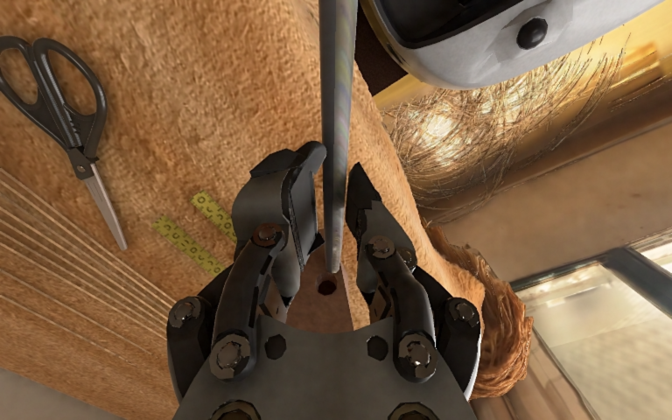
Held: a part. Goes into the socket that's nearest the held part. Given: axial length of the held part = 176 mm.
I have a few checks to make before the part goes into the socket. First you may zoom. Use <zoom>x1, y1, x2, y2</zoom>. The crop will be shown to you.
<zoom>290, 230, 390, 330</zoom>
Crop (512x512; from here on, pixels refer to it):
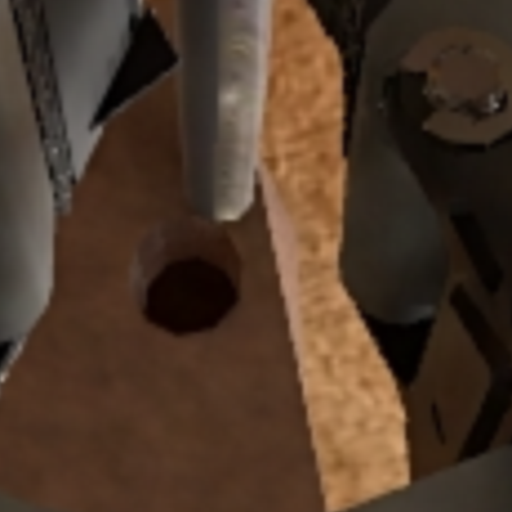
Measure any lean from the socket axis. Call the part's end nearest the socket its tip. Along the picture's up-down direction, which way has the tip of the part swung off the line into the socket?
Downward
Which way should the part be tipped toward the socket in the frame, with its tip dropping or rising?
rising
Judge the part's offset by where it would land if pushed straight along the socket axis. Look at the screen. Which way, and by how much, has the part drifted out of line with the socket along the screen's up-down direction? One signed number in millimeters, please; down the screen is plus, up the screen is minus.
-11 mm
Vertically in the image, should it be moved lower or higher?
Lower
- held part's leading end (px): (219,190)
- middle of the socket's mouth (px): (186,274)
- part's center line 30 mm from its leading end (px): (222,64)
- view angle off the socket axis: 9°
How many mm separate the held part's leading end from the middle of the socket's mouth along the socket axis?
Hard to tell from nearly end-on: about 0 to 10 mm. A look from the side would help.
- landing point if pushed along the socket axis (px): (220,196)
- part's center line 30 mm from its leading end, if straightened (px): (219,136)
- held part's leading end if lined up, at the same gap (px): (185,269)
